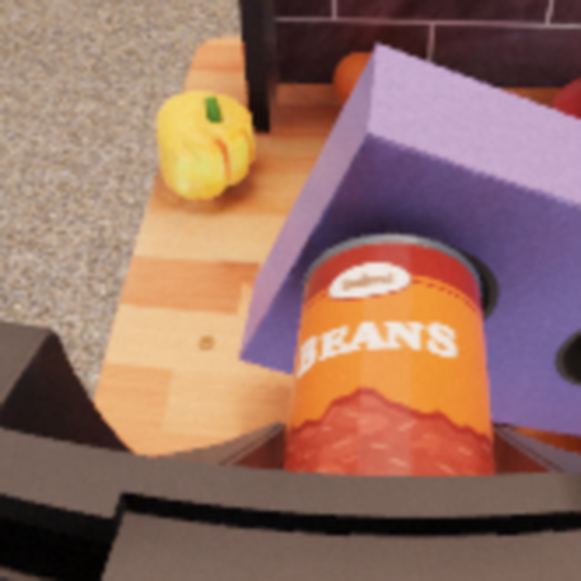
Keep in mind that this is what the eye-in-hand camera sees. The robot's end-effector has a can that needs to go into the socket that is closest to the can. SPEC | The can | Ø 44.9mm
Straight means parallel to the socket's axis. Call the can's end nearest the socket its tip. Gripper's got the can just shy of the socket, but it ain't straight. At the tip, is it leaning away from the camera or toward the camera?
Away

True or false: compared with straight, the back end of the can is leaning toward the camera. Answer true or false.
true

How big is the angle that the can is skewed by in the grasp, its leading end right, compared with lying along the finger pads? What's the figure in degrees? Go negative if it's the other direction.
+0.1

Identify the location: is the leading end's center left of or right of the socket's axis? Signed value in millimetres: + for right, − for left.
-3.8

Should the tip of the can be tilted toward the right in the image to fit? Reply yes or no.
yes

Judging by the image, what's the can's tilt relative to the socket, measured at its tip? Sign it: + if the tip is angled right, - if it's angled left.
-1.8°

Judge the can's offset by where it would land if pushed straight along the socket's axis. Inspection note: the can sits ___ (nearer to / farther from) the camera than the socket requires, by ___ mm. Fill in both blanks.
Nearer to, 15.3 mm

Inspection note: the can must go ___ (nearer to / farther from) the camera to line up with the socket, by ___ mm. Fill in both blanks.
Farther from, 15.3 mm
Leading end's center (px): (392, 293)
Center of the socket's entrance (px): (406, 297)
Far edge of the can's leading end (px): (390, 343)
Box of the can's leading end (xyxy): [303, 232, 480, 343]
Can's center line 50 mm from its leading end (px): (388, 469)
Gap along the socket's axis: 9.8 mm
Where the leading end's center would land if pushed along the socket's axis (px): (393, 263)
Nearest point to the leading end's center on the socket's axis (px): (404, 326)
